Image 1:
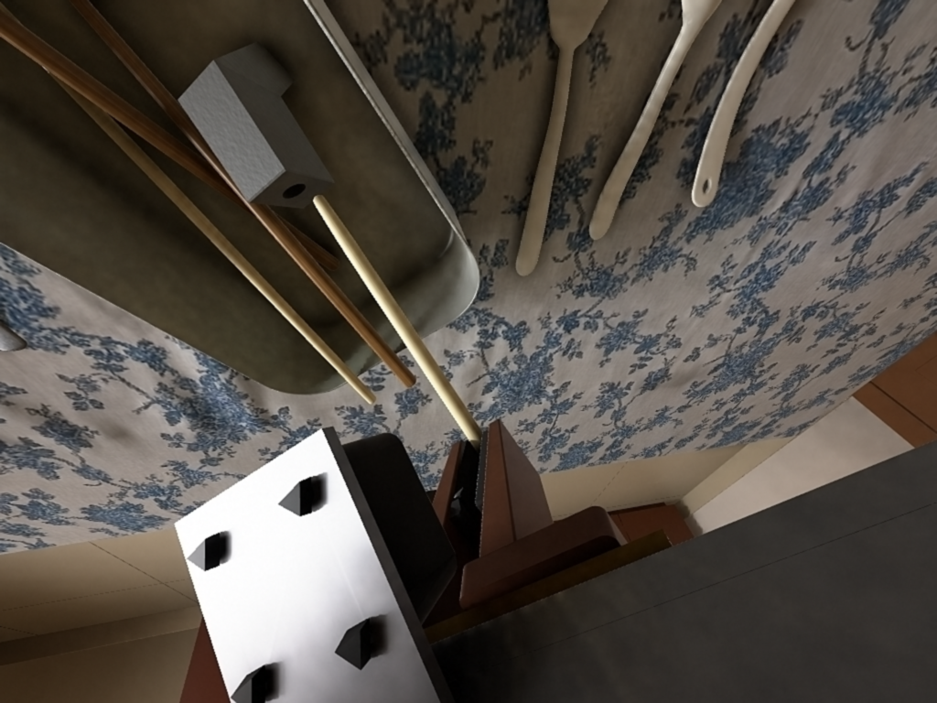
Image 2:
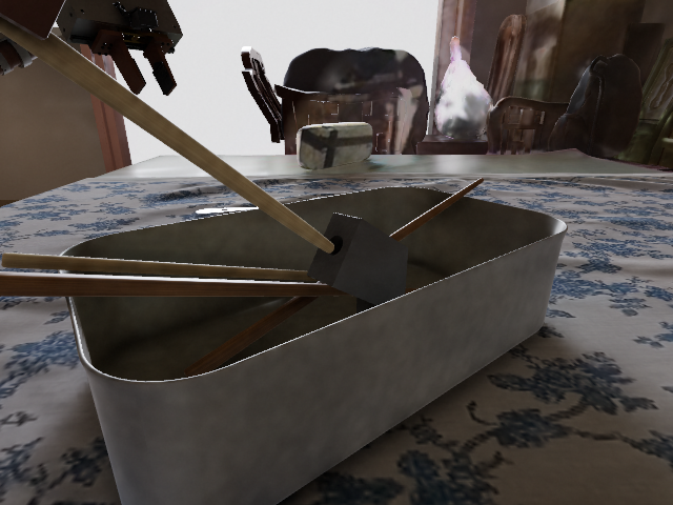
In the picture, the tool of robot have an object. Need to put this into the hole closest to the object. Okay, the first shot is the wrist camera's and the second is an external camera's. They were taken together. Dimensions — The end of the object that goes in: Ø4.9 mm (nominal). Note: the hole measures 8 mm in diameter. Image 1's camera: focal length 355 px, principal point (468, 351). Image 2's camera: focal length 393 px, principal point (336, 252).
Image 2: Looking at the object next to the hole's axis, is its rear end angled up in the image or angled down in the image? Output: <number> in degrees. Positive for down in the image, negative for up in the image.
-6

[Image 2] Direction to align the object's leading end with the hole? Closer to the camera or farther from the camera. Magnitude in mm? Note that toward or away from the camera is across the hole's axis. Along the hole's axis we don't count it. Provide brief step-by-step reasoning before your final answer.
Image 2: leading end at (331, 249), hole at (334, 245)
Image 1: leading end at (317, 197), hole at (294, 191)
Let g be the gap along the axis, d the offset away from image 2's camera, and s the offset downward in image 2
s ≈ 1.8 mm
In image 2 it looks 0.5 mm out along the axis: 0.75 g + 0.67 d - 0.01 s = 0.5
In image 1 it looks 5.1 mm across the axis (right is positive): -0.93 d + 0.36 s = 5.1
Solving: g = 5.0 mm, d = -4.8 mm
So: 4.8 mm farther

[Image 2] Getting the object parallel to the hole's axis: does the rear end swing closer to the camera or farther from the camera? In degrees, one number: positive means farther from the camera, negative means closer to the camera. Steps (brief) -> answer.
Leading end at (331, 249)
50 mm back along its center line: (221, 171)
If it were straight, that would be at (208, 186)
The difference has a component of 3.8 px closer to the camera
At about 1.52 px/mm, that's 3.8 / 1.52 = 2.5 mm
Its rear end leans asin(2.5 / 50) = 3° that way, so its leading end points farther from the camera
So: 3

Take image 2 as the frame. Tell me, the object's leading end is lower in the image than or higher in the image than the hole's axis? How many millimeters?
1.8 mm lower
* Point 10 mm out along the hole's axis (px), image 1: (312, 219)
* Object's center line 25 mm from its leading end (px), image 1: (360, 262)
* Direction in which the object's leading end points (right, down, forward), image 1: [-0.55, -0.83, -0.07]
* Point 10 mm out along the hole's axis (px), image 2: (316, 235)
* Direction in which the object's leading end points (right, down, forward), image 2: [0.57, 0.41, 0.71]
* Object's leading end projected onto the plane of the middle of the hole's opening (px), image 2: (340, 253)
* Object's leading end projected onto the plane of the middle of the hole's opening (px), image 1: (308, 183)

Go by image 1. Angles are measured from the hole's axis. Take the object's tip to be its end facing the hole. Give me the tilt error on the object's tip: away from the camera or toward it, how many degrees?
Away from the camera, 7°
